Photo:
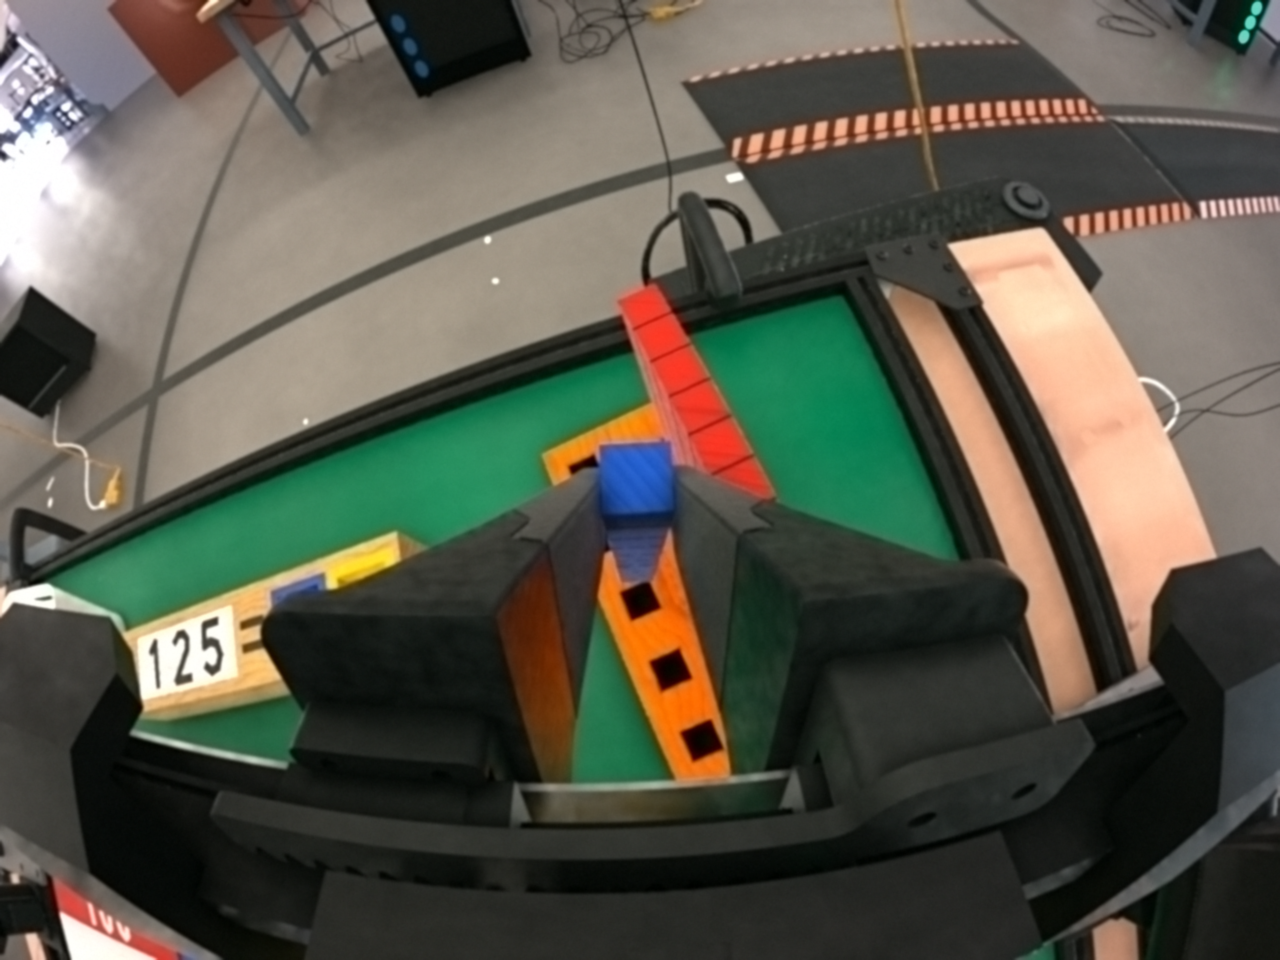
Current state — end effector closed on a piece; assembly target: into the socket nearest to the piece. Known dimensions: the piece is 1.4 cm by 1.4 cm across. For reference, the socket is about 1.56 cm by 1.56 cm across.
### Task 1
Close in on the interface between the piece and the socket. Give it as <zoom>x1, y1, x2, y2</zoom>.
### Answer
<zoom>560, 510, 690, 640</zoom>
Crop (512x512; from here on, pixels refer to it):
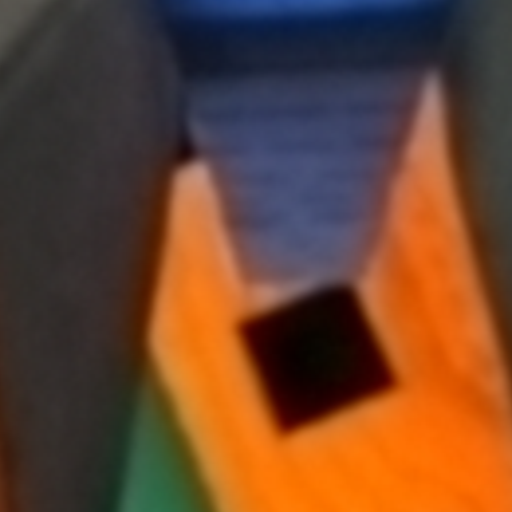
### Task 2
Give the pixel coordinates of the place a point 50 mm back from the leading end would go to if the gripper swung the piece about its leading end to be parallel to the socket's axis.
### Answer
[197, 103]
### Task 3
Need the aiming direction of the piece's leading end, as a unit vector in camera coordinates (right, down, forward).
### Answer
[-0.01, 0.26, 0.96]
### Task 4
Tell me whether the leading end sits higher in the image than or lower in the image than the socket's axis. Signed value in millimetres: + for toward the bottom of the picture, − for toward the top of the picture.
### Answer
-9
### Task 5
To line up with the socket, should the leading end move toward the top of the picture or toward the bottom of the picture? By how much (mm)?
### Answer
down, 9 mm
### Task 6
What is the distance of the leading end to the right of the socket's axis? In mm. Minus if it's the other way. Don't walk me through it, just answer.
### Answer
+4
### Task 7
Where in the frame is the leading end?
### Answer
[299, 220]
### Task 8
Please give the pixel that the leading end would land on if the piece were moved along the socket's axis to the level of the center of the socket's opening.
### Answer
[348, 275]
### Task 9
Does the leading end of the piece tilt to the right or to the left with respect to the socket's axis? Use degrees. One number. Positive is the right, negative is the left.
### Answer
-10
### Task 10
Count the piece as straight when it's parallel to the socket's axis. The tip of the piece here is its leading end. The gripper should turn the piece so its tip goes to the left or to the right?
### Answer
So the tip goes to the right.
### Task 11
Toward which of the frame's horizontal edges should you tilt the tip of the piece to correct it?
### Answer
Toward the bottom edge
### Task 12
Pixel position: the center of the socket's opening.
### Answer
[315, 353]
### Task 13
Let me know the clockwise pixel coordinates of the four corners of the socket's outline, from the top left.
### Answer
[227, 320], [351, 264], [405, 387], [279, 443]
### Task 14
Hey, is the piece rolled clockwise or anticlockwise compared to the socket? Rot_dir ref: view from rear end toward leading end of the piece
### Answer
clockwise
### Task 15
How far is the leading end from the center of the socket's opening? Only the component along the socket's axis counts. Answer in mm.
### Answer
Hard to tell when looking along the axis: probably 11 to 40 mm. A look from the side would settle it.
